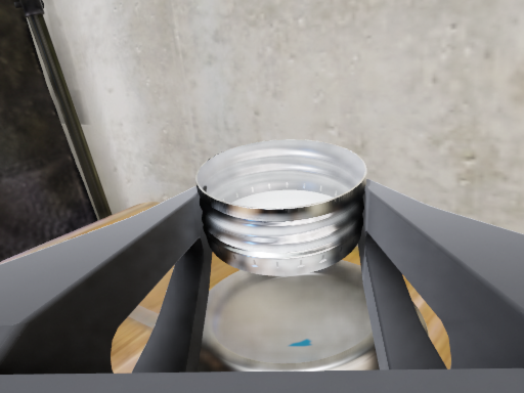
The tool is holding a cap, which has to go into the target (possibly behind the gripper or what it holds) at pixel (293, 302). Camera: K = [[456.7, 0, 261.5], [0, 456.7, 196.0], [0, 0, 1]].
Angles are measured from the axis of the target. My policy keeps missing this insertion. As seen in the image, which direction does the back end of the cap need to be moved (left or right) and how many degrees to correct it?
Left, 3 degrees
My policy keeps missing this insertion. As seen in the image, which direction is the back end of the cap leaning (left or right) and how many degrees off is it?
Right, 3 degrees
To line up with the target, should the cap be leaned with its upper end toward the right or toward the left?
Its upper end should be leaned toward the left.
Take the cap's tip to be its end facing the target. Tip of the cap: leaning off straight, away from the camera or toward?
Away
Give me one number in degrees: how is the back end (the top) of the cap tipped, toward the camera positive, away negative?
+7°
